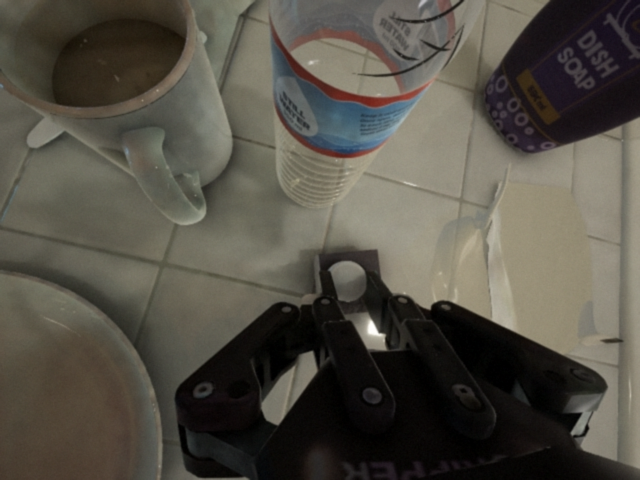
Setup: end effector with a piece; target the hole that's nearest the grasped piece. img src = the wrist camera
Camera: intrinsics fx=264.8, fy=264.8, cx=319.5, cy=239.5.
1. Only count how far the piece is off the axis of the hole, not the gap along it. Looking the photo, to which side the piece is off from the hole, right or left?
Left
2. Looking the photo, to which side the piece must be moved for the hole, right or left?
Right
